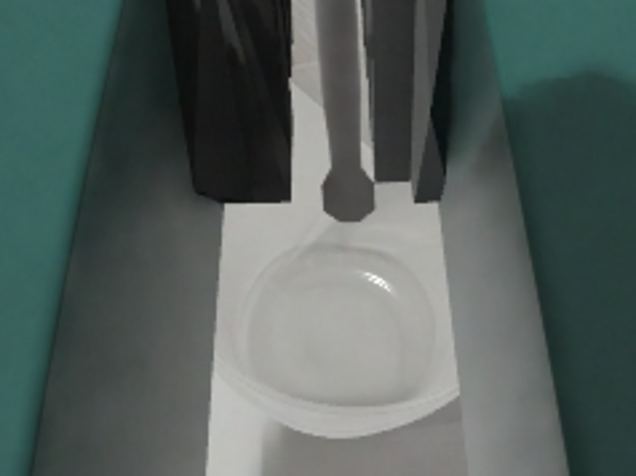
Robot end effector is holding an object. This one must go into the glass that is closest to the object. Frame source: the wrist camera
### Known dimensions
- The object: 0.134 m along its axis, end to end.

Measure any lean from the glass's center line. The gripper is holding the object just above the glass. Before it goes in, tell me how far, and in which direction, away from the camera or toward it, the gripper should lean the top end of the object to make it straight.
7 degrees, toward the camera
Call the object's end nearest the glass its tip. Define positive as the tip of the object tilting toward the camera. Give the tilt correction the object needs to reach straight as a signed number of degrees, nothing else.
-7
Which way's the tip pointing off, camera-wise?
Toward the camera.
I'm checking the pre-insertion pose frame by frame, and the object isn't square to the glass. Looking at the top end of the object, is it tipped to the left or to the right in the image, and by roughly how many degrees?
To the left, about 4°
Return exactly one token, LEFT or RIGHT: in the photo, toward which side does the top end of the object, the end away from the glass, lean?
LEFT
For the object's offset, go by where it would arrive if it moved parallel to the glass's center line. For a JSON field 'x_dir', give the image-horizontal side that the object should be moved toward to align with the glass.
right
